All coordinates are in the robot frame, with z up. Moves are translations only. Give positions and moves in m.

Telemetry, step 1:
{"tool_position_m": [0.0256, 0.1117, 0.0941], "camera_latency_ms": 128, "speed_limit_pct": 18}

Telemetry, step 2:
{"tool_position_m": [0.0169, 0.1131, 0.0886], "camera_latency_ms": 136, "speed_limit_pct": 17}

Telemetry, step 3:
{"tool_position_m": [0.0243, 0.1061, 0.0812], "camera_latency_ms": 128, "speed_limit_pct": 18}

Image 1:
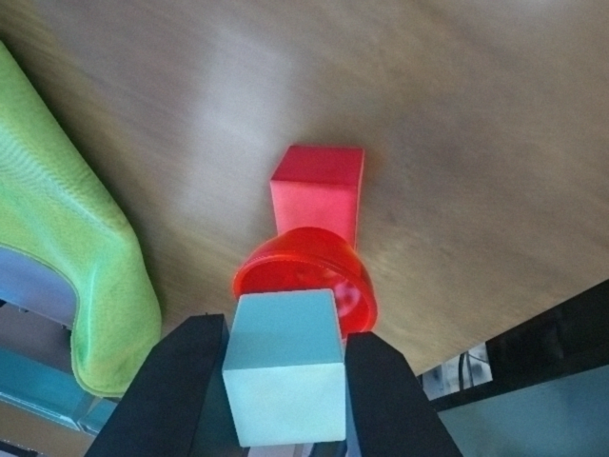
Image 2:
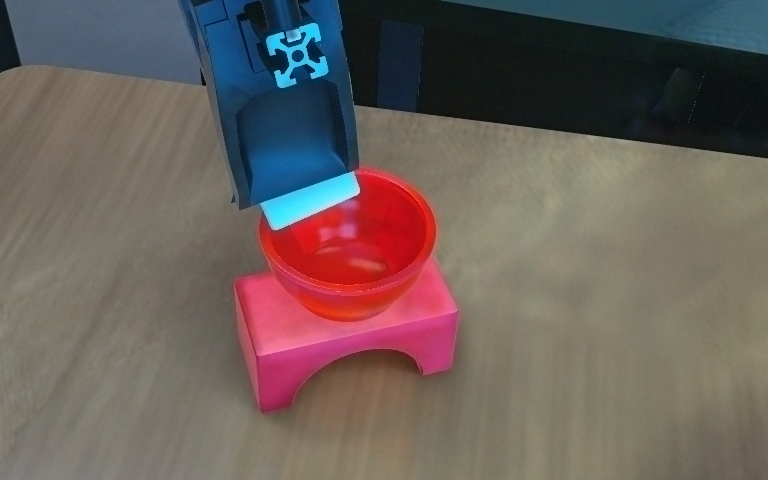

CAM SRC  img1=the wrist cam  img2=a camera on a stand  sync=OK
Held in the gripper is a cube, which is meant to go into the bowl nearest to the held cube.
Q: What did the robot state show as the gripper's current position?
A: [0.0243, 0.1061, 0.0812]

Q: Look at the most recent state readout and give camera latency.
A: 128 ms
